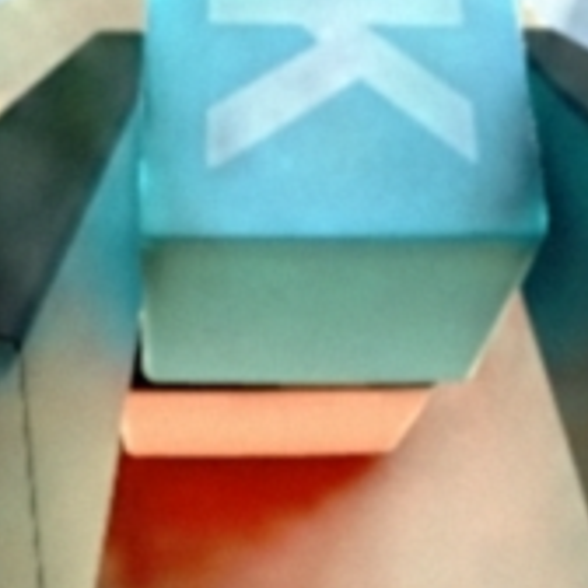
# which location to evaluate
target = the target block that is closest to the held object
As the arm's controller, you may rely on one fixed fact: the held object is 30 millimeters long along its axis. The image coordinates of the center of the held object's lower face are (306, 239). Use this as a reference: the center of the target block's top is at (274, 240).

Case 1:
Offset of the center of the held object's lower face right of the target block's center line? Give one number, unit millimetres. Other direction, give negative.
2.9
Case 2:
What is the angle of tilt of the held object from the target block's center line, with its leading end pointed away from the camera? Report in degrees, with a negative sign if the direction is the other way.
-6
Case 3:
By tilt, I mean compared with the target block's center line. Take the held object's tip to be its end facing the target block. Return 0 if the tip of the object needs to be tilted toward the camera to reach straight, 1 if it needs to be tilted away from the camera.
1
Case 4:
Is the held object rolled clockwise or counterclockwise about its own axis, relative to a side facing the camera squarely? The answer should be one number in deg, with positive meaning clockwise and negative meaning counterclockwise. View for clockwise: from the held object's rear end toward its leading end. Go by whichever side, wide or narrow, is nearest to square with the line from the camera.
-10
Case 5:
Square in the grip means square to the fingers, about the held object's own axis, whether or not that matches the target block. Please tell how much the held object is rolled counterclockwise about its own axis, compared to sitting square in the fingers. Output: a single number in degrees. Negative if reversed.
-2
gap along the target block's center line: 1.5 mm
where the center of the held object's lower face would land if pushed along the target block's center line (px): (305, 244)
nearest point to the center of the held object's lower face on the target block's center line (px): (275, 235)
